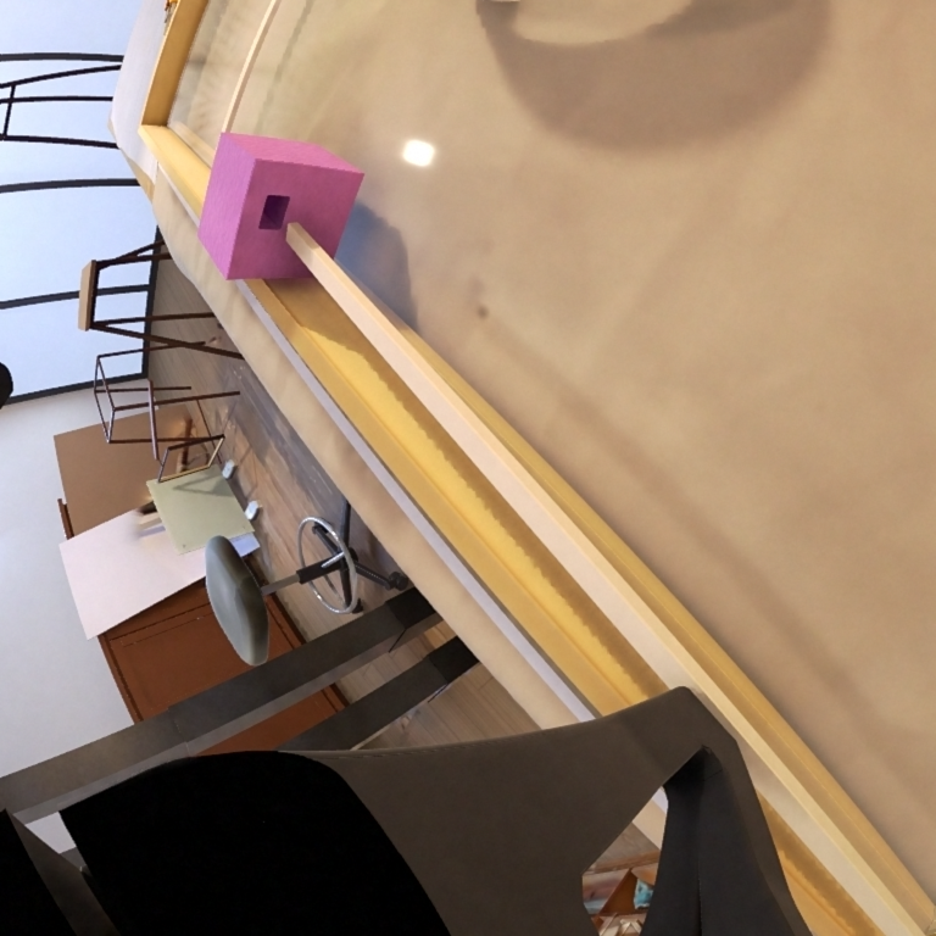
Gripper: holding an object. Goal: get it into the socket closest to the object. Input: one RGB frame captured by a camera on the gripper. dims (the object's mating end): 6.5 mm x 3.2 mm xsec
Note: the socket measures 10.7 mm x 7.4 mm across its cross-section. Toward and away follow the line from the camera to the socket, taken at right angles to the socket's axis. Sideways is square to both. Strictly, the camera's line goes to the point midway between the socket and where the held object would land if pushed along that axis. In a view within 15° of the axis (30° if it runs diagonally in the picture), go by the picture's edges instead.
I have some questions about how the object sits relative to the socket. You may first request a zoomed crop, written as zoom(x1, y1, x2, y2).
zoom(220, 150, 350, 280)
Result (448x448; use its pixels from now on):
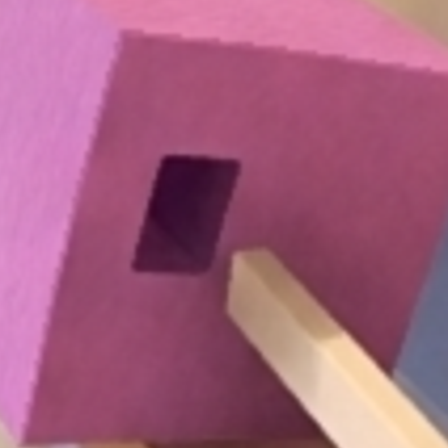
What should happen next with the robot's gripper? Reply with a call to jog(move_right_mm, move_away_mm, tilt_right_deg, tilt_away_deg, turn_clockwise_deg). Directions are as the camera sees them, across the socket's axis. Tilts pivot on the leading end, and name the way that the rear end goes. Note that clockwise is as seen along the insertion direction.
jog(0.3, -8.2, 1, 3, 9)
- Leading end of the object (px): (247, 280)
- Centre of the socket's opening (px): (185, 215)
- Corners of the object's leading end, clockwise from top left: (233, 250), (268, 247), (260, 310), (225, 314)
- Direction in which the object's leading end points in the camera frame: [-0.60, -0.70, 0.39]
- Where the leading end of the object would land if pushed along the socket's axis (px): (238, 272)
